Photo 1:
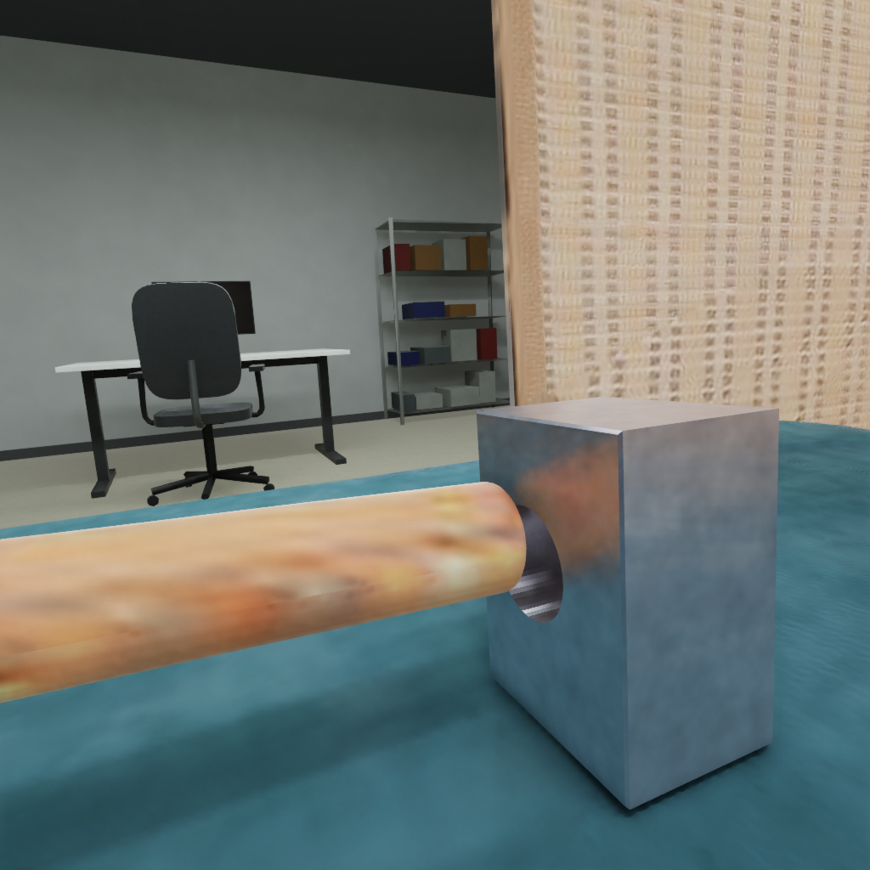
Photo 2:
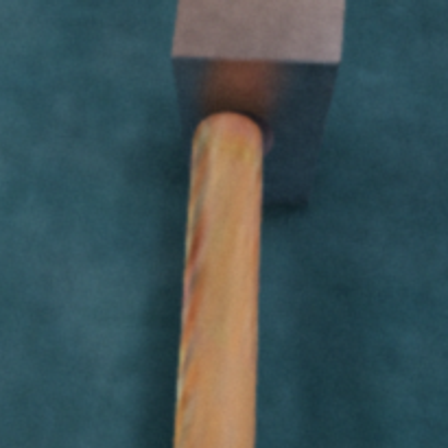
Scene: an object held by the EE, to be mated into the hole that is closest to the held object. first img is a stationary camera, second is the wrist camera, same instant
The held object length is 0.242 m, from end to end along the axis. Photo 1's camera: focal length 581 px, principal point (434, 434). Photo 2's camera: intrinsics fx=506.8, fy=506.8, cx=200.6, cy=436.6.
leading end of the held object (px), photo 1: (496, 536)
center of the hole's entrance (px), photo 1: (527, 563)
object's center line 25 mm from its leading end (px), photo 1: (399, 552)
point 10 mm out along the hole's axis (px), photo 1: (490, 572)
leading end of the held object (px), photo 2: (227, 139)
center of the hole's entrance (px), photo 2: (238, 138)
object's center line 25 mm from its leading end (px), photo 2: (225, 197)
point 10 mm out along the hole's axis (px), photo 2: (235, 161)
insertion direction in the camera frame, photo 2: [0.11, -0.98, 0.15]
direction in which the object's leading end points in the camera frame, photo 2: [0.05, -0.97, 0.22]
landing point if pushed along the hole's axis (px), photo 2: (229, 124)
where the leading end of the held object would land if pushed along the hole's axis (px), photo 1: (518, 531)
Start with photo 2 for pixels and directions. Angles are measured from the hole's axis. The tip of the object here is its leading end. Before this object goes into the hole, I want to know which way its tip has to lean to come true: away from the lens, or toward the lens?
Toward the lens
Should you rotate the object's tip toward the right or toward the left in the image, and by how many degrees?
Toward the right, 3°
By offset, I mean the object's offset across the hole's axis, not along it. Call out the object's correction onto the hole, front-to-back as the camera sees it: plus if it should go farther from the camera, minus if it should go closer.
+6.6 mm
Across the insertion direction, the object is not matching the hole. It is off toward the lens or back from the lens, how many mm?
Toward the lens, 6.6 mm.
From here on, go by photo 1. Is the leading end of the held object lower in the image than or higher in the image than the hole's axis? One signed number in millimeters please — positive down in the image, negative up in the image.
-7.7
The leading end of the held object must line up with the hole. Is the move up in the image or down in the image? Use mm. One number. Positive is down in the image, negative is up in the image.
+7.7
